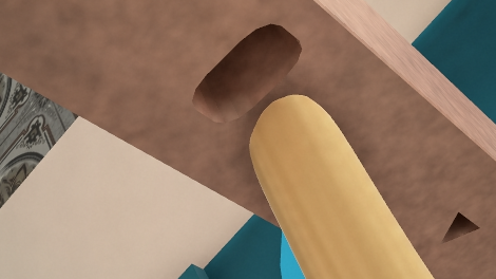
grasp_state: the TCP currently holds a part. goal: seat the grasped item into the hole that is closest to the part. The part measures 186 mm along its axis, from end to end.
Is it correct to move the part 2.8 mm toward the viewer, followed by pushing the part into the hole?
Yes. It's already straight, so go ahead.

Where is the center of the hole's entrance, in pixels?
[247, 75]

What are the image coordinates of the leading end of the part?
[274, 110]

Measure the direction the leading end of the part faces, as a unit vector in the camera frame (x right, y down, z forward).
[-0.35, -0.68, 0.65]

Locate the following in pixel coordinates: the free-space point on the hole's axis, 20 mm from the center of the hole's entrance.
[310, 197]

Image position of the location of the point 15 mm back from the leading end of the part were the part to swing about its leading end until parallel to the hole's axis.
[323, 203]
